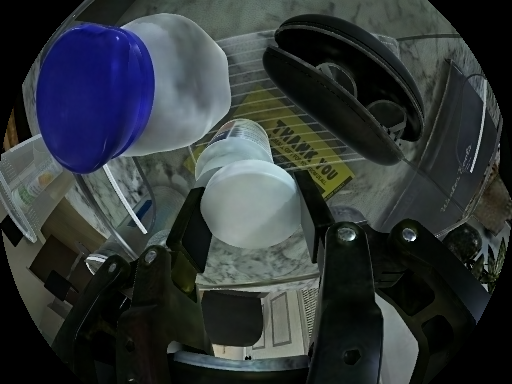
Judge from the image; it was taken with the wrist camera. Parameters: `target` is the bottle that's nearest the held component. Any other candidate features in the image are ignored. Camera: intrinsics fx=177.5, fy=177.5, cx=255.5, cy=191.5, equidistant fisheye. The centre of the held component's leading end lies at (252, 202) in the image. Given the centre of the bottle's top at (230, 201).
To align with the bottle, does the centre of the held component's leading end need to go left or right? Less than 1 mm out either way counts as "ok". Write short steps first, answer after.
Leading end at (252, 202), bottle at (230, 201)
Gap along the axis ≈ 4.5 mm
Pushed straight on, it lands at (252, 197)
Its miss has a component of 21.5 px right
Scale that way ≈ 1.95 px/mm
Offset = 21.5 / 1.95 = 11.0 mm
Final answer: left
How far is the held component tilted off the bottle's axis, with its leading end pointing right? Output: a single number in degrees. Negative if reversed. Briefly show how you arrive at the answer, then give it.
Leading end at (252, 202)
10 mm back along its center line: (251, 217)
If it were straight, that would be at (251, 216)
The difference has a component of 0.3 px left
At about 2.25 px/mm, that's 0.3 / 2.25 = 0.1 mm
Its tail end leans asin(0.1 / 10) = 1° that way, so its leading end points right
Final answer: +1
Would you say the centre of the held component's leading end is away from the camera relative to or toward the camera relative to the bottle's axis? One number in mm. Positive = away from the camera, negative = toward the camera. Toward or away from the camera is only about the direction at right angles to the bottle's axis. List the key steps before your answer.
Leading end at (252, 202), bottle at (230, 201)
Gap along the axis ≈ 4.5 mm
Pushed straight on, it lands at (252, 197)
Its miss has a component of 6.4 px toward the camera
Scale that way ≈ 1.54 px/mm
Offset = 6.4 / 1.54 = 4.2 mm
Final answer: -4.2
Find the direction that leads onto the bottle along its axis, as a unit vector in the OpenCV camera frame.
[-0.01, -0.57, 0.82]
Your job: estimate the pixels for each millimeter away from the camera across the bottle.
1.5
